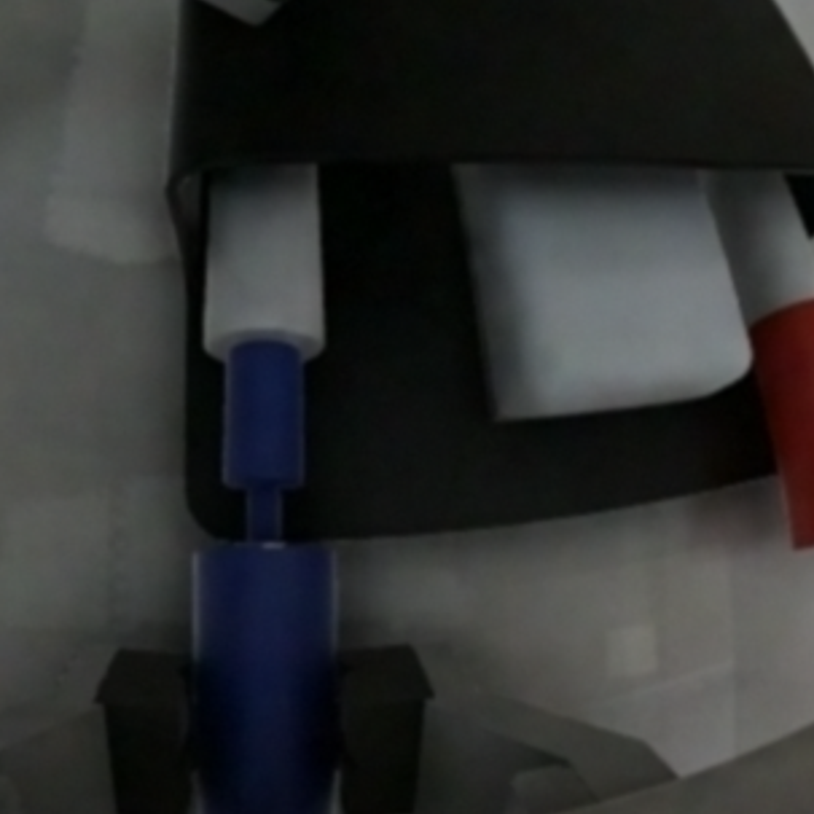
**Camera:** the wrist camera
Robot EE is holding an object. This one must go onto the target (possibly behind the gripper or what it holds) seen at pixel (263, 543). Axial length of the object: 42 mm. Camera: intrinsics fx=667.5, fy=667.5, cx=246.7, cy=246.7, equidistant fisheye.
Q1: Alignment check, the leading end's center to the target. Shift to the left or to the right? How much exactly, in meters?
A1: 0.000 m
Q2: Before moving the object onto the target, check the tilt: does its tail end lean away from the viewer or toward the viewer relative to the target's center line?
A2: Toward
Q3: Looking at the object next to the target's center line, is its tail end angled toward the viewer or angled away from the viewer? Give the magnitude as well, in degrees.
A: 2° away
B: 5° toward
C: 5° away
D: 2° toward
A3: B
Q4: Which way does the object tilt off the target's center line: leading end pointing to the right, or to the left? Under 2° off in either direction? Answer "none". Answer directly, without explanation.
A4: none
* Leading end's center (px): (264, 555)
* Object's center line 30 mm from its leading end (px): (266, 770)
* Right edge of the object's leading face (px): (335, 552)
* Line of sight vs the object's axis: 84°
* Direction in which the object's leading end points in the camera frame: [0.00, -0.84, 0.54]
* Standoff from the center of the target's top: 0.002 m
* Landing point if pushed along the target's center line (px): (264, 543)
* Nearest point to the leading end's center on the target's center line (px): (263, 555)
